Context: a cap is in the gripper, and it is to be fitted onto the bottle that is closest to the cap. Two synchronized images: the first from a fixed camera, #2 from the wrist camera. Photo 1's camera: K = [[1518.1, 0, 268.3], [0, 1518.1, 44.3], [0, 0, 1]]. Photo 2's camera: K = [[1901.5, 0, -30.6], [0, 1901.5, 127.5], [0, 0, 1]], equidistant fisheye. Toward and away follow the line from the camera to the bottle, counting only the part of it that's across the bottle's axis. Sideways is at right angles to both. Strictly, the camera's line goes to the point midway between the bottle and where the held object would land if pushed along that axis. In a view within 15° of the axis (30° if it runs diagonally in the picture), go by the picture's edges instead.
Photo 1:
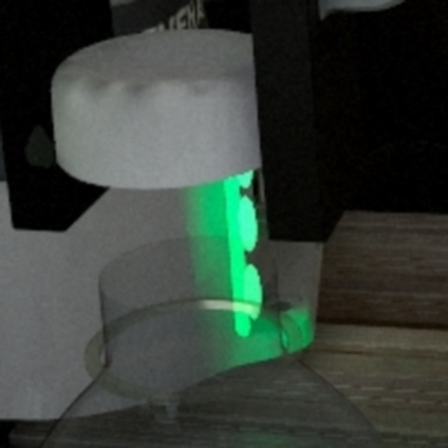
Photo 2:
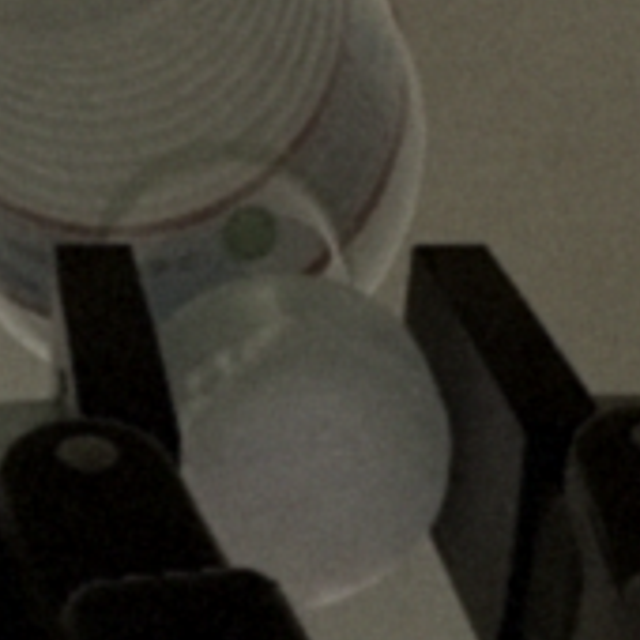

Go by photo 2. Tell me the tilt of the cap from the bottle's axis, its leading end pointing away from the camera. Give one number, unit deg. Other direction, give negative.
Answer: 1
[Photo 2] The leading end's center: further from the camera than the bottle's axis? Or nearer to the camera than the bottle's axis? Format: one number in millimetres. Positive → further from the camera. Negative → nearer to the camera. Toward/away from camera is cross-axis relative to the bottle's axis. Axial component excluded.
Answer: 1.9
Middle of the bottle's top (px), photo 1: (187, 271)
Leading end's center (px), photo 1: (174, 148)
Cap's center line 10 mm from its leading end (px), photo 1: (167, 69)
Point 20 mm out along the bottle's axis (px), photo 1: (174, 120)
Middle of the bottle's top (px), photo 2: (238, 315)
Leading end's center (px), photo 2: (272, 418)
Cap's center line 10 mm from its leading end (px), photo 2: (292, 474)
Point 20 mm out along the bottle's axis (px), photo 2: (274, 416)
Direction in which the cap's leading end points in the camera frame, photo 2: [-0.02, -0.34, 0.94]
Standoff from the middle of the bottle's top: 17.0 mm
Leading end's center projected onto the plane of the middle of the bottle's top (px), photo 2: (241, 332)
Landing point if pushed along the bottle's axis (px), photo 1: (186, 277)
